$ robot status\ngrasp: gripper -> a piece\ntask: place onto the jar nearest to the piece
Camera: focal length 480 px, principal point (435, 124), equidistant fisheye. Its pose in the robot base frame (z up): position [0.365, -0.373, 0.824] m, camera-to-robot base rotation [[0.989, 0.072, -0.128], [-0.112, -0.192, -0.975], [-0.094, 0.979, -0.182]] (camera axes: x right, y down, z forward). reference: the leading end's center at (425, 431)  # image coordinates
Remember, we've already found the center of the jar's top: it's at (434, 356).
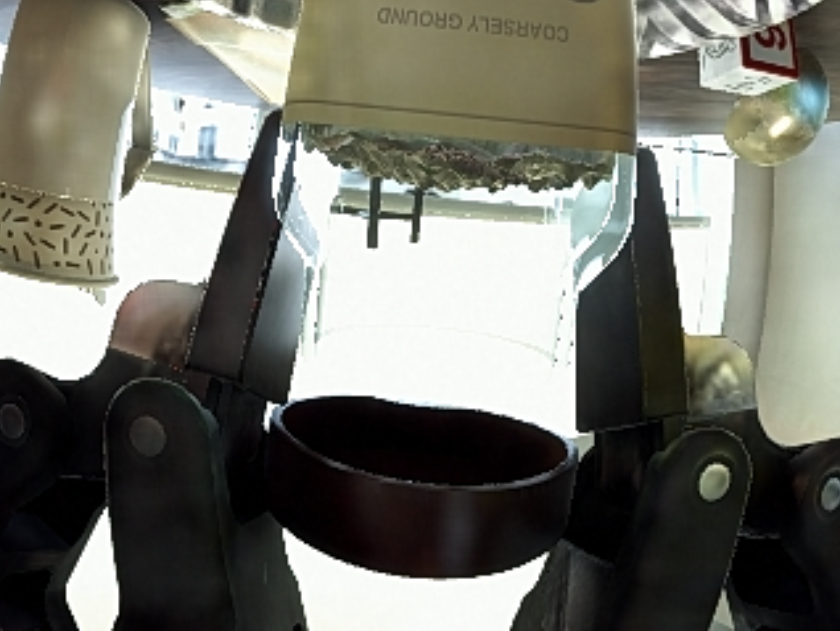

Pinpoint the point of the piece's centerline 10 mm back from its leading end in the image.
(416, 491)
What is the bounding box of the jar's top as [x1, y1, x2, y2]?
[299, 324, 568, 407]
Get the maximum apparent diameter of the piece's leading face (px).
311 px
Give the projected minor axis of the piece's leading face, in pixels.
88 px
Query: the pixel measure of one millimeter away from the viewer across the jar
2.0
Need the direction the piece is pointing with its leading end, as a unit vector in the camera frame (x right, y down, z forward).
[0.13, -0.93, 0.34]
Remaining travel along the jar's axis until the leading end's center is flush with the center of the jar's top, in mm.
11.1 mm
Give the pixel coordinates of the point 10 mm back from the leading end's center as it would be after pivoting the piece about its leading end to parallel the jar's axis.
(419, 486)
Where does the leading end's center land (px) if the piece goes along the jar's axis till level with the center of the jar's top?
(432, 362)
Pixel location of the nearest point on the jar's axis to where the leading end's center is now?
(427, 423)
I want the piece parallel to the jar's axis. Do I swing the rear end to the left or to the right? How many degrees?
Right, 2 deg
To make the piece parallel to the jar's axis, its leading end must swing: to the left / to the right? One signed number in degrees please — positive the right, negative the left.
-2
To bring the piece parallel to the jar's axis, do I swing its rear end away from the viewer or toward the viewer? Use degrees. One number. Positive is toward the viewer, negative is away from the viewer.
-10
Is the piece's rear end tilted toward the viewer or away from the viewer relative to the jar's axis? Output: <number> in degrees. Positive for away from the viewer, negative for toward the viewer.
-10
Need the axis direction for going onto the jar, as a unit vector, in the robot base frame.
[0.00, 0.00, -1.00]
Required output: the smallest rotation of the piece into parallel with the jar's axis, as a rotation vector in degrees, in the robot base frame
[10, 1, 0]
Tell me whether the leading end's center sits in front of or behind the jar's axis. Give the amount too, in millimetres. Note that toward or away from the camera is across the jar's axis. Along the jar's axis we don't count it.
In front, 3.0 mm
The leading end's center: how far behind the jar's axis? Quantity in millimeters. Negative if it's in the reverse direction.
-3.0
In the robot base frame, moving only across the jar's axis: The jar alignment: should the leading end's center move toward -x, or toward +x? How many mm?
0.0 mm
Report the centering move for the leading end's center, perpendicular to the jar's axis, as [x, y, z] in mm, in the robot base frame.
[0.0, -3.0, 0.0]
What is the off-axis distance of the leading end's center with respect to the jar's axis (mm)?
3.0 mm
